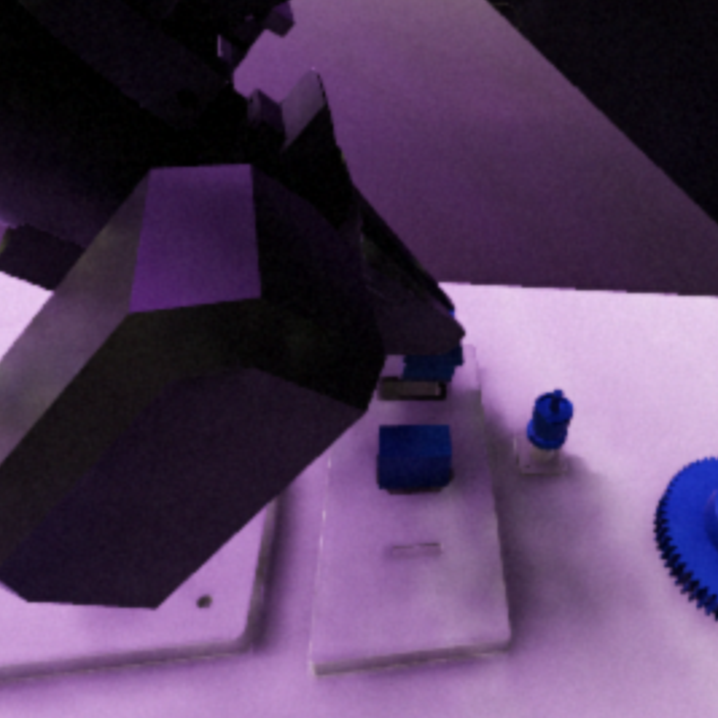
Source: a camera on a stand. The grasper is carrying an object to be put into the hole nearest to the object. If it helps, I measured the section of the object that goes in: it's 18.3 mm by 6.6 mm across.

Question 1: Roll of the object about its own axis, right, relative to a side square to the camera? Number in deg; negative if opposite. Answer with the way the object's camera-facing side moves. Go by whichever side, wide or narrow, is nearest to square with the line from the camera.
+22

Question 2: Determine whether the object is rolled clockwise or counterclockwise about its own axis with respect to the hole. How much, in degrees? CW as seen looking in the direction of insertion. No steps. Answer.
Counterclockwise, 9°

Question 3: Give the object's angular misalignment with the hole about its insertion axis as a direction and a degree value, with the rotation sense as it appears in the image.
anticlockwise 9 deg

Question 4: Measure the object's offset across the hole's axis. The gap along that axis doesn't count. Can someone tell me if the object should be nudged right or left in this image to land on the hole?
It should be nudged left.

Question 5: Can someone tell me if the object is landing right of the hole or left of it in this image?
It's landing right of it.

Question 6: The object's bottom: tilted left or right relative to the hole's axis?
Left

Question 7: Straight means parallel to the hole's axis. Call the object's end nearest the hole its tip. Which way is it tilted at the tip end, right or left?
left
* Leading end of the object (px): (424, 375)
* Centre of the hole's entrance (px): (411, 388)
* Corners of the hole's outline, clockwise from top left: (383, 380), (438, 380), (439, 395), (383, 395)
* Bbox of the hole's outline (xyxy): [383, 380, 439, 395]
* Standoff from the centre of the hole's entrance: 5.7 mm
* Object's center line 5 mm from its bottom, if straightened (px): (425, 366)
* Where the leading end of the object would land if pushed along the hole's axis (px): (423, 386)
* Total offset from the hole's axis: 4.4 mm
